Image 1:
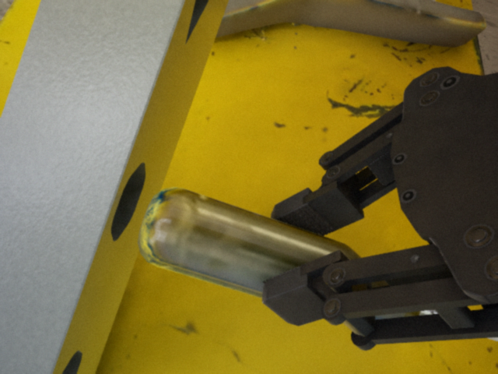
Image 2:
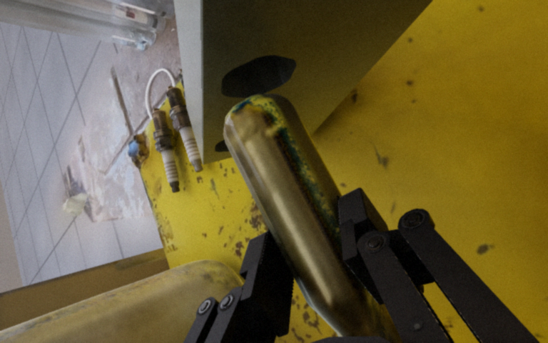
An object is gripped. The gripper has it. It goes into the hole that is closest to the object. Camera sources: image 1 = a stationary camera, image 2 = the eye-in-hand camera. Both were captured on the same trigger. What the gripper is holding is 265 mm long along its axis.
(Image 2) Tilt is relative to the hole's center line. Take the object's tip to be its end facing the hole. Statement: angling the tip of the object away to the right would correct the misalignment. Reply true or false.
true
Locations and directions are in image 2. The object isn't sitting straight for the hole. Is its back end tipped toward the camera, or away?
Away
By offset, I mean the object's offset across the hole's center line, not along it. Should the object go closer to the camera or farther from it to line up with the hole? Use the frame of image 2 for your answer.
Closer
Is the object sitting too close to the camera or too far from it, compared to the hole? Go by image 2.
Too far
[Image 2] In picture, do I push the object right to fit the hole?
Yes
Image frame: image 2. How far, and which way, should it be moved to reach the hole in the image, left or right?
6.5 mm right
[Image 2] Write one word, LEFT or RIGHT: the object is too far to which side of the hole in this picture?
LEFT
